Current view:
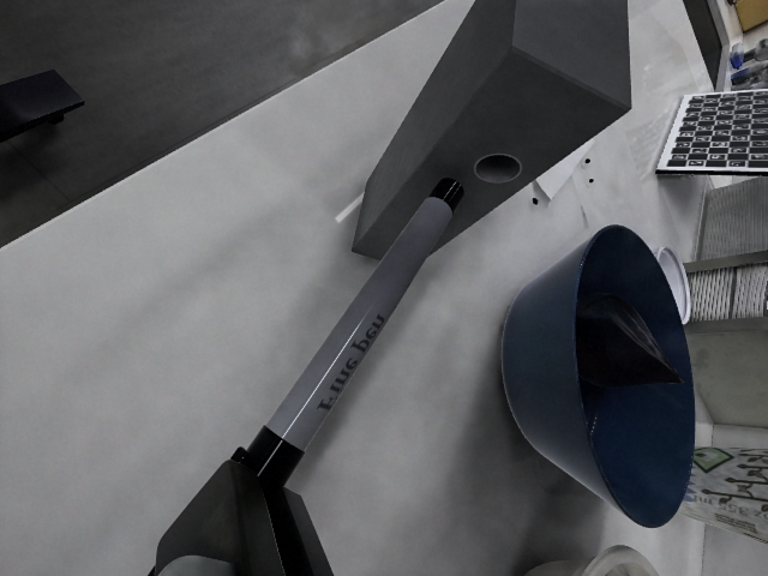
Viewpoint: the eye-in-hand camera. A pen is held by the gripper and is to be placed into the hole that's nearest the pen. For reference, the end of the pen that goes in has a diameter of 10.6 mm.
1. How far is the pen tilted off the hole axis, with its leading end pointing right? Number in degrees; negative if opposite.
21

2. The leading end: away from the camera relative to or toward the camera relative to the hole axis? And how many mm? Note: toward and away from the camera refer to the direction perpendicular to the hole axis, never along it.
Away, 4.5 mm

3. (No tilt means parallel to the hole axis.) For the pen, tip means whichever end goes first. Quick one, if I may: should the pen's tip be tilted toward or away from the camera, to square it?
Toward

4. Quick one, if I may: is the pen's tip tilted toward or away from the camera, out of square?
Away
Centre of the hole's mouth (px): [497, 169]
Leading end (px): [452, 187]
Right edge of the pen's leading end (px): [465, 192]
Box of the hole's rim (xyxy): [476, 155, 519, 181]
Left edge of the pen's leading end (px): [439, 183]
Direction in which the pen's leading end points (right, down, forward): [0.52, -0.78, 0.35]
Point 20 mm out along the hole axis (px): [491, 227]
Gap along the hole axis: 4.4 mm
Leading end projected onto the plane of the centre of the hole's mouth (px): [453, 175]
